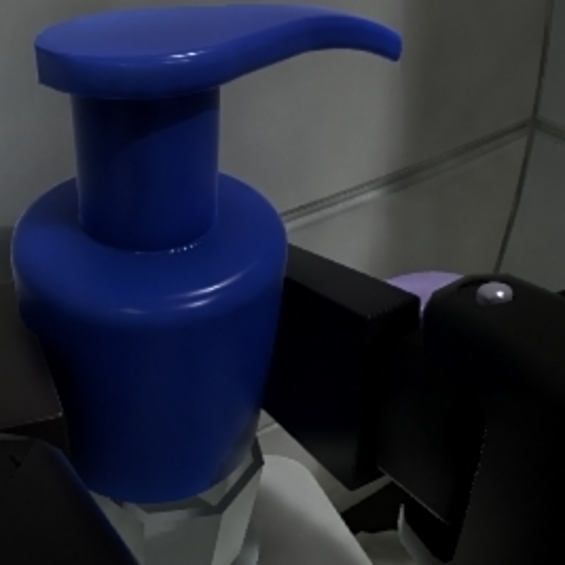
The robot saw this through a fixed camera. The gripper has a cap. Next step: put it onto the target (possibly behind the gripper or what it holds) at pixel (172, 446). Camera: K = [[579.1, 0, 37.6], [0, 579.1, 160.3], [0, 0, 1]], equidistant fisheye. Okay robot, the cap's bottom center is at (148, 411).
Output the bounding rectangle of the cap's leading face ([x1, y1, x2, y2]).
[39, 336, 257, 505]
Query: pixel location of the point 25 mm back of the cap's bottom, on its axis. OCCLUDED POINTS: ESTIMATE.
(149, 266)
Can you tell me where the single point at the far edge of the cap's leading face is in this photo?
(150, 336)
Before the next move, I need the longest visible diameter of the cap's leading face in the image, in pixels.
219
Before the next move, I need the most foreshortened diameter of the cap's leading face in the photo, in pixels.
168
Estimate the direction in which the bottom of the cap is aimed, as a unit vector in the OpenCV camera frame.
[0.11, 0.90, 0.43]
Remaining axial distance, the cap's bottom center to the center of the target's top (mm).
3.0 mm
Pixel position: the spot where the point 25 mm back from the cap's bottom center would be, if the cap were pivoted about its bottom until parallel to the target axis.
(144, 265)
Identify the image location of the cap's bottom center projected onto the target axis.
(173, 433)
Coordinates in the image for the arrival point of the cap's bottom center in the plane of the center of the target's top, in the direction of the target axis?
(148, 424)
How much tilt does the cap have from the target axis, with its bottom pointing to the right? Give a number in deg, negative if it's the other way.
-1
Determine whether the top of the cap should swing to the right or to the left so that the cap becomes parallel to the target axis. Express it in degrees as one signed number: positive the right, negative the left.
-1
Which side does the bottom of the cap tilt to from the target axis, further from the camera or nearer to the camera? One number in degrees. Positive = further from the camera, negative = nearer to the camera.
0
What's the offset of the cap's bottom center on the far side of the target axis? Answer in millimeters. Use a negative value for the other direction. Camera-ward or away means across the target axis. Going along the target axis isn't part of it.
+3.9
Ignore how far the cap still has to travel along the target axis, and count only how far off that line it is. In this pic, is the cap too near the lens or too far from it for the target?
Too far
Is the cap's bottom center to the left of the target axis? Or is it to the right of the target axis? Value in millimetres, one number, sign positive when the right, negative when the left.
-3.4
